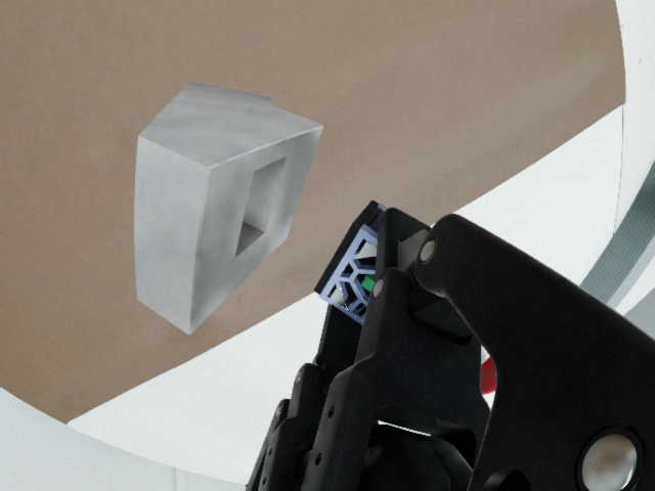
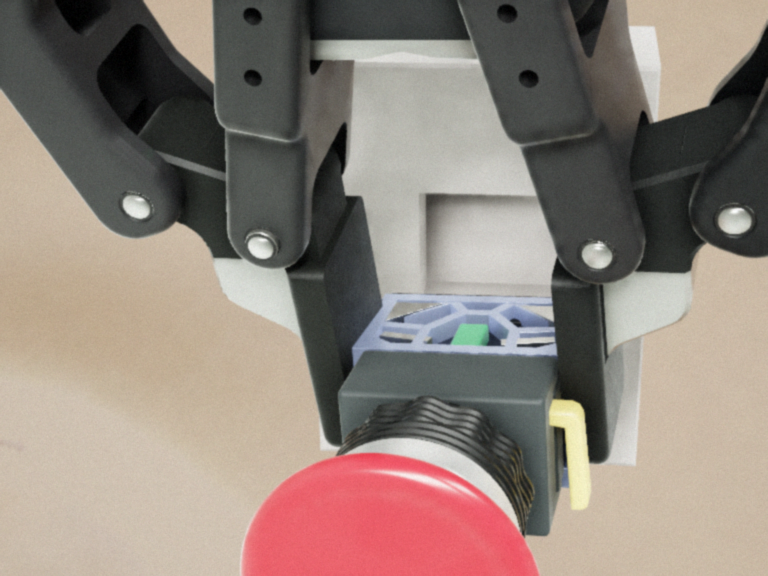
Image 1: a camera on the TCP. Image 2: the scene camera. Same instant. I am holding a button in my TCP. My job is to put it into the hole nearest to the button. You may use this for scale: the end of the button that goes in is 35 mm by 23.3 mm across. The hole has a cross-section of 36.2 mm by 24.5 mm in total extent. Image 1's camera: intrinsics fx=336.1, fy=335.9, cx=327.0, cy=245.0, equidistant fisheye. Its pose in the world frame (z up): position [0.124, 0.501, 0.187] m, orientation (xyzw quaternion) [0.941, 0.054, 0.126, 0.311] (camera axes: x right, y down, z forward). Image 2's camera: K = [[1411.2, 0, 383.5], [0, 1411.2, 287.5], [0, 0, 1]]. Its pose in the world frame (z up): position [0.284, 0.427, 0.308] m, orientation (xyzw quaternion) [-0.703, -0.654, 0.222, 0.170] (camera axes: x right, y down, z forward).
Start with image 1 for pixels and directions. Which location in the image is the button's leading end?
x=342, y=245

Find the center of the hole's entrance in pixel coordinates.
x=260, y=206

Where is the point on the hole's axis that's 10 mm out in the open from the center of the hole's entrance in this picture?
x=283, y=217

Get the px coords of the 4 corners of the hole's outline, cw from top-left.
x=254, y=171, x=286, y=155, x=265, y=232, x=234, y=258

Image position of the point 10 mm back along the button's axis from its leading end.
x=365, y=260

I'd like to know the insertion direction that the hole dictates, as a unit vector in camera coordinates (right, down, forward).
[-0.89, -0.44, 0.12]

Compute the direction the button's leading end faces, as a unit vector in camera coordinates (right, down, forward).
[-0.83, -0.55, 0.11]

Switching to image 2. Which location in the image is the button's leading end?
x=491, y=351

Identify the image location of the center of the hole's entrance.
x=512, y=253

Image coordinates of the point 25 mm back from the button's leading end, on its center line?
x=463, y=416

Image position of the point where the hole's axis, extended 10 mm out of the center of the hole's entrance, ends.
x=509, y=275

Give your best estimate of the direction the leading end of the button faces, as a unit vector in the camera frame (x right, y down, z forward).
[0.24, -0.38, 0.89]

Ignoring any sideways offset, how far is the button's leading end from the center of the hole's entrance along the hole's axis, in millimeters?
33.8 mm

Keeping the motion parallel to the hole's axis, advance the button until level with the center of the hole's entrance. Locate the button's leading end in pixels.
x=501, y=269

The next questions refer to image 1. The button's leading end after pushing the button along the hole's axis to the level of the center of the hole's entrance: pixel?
x=263, y=207

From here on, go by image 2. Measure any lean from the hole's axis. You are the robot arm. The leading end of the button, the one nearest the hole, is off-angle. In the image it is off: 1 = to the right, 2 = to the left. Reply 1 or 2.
1

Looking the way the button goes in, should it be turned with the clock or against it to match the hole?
With it

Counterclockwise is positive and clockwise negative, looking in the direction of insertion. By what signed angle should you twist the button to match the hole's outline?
-4°

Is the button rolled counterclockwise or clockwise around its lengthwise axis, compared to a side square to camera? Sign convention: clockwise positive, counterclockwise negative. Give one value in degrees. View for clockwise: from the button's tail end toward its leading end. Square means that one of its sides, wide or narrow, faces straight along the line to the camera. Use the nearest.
-23

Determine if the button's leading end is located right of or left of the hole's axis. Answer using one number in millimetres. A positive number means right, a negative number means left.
-1.6

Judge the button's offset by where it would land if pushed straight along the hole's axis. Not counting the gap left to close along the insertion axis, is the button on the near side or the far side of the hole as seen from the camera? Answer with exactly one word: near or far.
far

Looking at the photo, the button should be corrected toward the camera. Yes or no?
Yes

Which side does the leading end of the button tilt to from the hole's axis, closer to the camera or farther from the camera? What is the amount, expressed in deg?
3° farther

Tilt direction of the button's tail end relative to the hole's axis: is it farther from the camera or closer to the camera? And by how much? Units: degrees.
3° closer

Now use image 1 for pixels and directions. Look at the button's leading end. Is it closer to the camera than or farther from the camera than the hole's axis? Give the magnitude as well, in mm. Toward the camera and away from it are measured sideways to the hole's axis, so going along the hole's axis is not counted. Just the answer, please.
4.0 mm farther

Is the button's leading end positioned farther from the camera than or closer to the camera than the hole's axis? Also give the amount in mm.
4.0 mm farther
